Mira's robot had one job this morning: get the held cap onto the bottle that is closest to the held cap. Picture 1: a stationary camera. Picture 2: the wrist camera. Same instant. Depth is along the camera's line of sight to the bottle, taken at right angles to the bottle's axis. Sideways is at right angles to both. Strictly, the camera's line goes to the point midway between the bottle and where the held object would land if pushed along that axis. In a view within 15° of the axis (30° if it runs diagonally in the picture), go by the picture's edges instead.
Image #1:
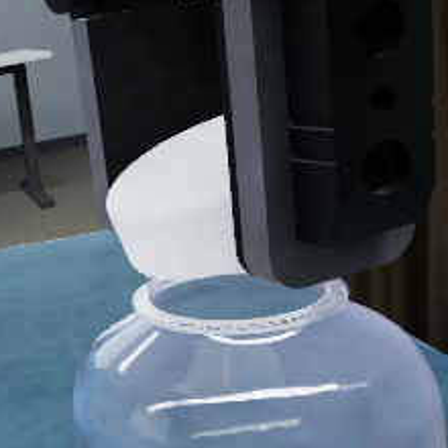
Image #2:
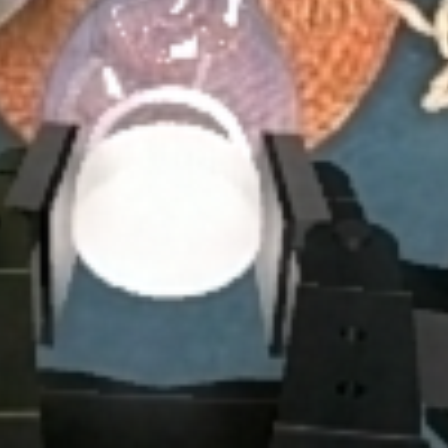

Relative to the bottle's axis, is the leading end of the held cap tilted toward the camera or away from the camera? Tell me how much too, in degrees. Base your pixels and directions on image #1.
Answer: Away, 12.1°
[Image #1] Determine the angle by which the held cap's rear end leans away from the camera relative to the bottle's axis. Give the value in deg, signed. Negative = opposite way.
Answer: -12.1
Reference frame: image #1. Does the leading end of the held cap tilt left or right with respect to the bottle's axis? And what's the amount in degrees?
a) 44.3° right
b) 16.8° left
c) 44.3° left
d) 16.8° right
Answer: d
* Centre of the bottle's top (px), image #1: (234, 290)
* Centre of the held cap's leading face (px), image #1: (230, 219)
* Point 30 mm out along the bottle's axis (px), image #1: (219, 97)
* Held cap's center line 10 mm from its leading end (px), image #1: (204, 163)
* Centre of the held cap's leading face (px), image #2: (168, 193)
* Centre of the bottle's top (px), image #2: (167, 167)
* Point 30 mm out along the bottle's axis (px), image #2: (165, 241)
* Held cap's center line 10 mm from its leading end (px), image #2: (166, 235)
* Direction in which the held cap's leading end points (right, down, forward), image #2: [0.04, -0.56, 0.83]
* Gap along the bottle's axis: 11.5 mm
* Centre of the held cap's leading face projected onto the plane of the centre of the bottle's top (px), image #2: (169, 167)
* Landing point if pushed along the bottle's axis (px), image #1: (236, 291)
